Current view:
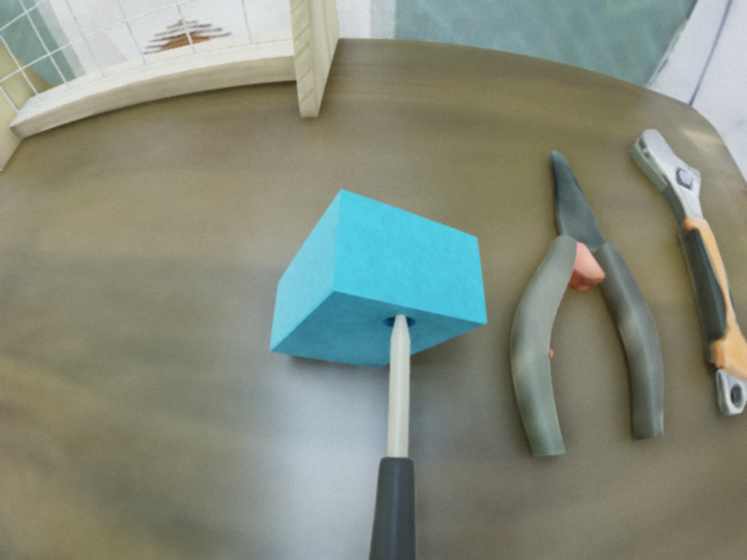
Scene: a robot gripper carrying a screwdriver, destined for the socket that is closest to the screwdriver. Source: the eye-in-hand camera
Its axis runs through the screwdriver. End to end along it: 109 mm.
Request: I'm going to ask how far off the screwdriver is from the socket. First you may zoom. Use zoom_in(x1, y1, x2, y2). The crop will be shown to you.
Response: zoom_in(310, 260, 490, 440)
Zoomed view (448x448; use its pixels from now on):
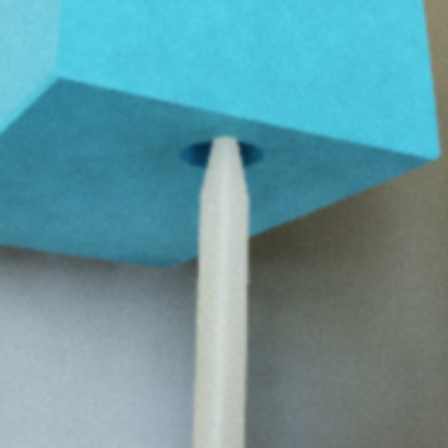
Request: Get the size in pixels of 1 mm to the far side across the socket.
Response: 3.1
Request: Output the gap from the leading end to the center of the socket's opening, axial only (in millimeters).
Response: 0.7 mm
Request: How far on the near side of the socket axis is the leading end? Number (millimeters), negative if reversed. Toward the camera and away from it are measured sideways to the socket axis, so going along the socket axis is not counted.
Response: 6.6
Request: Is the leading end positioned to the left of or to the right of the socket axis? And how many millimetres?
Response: Right, 0.4 mm
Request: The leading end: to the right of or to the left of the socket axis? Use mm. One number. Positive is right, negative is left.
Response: 0.4
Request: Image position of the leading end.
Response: (225, 140)
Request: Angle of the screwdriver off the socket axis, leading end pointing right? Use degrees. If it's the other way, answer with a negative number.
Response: 1.2
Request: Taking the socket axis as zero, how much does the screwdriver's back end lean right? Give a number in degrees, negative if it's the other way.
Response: -1.2
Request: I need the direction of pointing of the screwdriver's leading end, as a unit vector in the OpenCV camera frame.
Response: [0.04, -0.91, 0.41]
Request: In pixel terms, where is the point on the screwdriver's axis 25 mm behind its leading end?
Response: (219, 392)
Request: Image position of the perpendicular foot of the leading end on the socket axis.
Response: (221, 161)
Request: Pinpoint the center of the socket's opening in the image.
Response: (221, 155)
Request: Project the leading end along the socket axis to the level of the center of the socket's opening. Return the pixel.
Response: (225, 133)
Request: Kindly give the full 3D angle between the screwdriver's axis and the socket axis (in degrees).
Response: 2.1°
